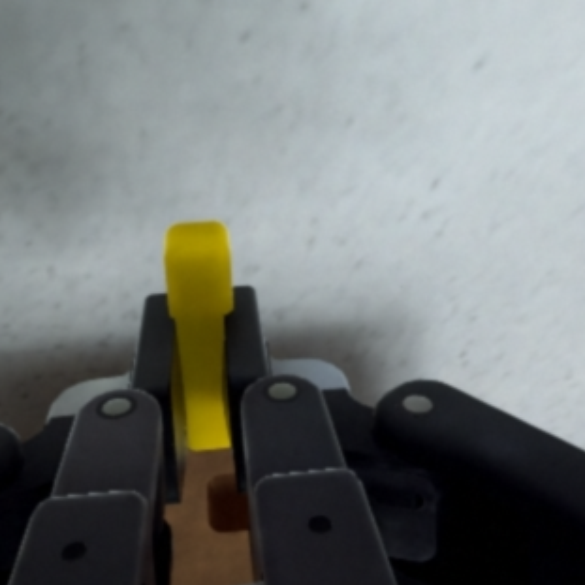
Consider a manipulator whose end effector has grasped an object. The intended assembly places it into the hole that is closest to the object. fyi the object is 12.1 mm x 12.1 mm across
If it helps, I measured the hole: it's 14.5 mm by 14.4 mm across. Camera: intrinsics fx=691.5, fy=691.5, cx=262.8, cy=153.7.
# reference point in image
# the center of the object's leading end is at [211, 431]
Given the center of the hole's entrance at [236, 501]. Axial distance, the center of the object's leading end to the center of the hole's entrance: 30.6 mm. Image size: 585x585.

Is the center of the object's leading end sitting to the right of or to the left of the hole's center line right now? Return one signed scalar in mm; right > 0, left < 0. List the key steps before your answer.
Leading end at [211, 431], hole at [236, 501]
Gap along the axis ≈ 30.6 mm
Pushed straight in, it lands at [215, 503]
Its miss has a component of 21.0 px left
Scale that way ≈ 4.1 px/mm
Offset = 21.0 / 4.1 = 5.1 mm
Answer: -5.1

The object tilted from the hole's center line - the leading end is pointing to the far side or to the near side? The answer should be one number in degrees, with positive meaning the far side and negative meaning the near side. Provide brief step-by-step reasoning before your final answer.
If it were straight, the object would be seen about 33° from end-on
It's seen about 40° from end-on
Its back end leans 40 - 33 = 7° to the far side, so its leading end points to the near side
Answer: -7
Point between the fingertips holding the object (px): [204, 334]
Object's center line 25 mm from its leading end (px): [204, 347]
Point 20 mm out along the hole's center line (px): [235, 455]
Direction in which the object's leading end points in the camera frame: [0.02, 0.88, 0.48]
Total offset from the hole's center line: 5.1 mm
